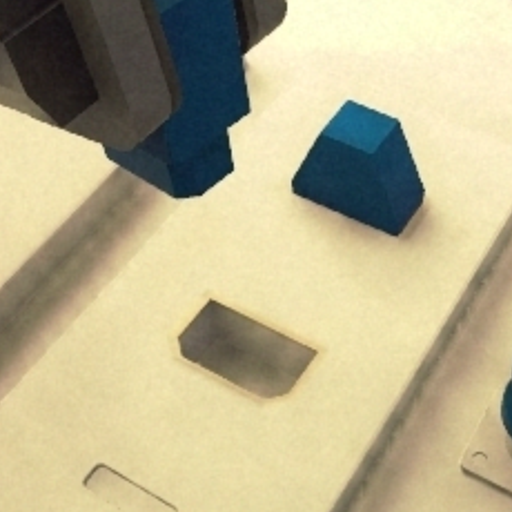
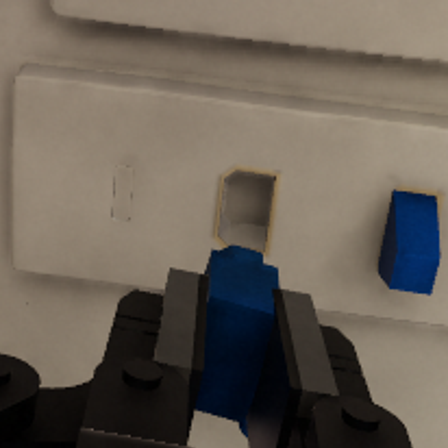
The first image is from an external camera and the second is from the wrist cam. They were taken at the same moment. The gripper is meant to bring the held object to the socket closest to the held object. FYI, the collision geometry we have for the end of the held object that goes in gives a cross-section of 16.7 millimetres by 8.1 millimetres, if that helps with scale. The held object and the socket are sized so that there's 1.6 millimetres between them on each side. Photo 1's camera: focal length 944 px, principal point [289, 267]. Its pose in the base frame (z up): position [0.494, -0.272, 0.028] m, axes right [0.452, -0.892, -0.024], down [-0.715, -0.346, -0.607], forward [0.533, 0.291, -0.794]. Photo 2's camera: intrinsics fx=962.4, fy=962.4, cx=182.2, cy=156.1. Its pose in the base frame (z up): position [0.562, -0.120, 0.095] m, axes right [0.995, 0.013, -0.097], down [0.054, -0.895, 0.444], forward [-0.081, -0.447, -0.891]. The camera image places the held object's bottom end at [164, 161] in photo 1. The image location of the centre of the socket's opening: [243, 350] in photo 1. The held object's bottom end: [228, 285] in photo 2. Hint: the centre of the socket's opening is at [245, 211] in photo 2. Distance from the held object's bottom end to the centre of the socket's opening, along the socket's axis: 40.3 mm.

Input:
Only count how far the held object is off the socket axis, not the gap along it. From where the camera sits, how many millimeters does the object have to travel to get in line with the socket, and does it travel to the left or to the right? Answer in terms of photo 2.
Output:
2.0 mm, to the right

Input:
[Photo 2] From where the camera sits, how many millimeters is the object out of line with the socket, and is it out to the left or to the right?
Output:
2.0 mm, to the left

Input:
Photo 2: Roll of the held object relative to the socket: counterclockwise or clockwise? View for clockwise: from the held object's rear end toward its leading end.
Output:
clockwise

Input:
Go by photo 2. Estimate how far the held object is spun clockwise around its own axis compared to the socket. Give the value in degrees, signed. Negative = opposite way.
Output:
+11

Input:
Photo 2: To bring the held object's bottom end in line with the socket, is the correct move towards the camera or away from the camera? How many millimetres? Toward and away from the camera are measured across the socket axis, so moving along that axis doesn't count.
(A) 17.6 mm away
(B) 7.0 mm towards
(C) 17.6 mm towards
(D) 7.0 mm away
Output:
D

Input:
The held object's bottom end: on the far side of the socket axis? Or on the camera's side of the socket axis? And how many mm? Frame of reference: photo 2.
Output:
camera's side, 7.0 mm

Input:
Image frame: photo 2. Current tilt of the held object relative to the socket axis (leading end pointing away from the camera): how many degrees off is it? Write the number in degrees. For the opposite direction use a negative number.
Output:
+7

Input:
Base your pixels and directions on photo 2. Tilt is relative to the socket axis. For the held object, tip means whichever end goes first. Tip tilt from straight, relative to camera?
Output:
7° away from the camera.
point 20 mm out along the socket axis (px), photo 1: [234, 271]
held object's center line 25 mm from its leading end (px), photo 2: [228, 358]
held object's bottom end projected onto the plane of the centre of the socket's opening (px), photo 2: [238, 183]
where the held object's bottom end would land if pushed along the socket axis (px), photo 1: [197, 342]

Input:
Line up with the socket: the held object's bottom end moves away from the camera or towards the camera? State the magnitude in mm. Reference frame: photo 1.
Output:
towards, 2.8 mm
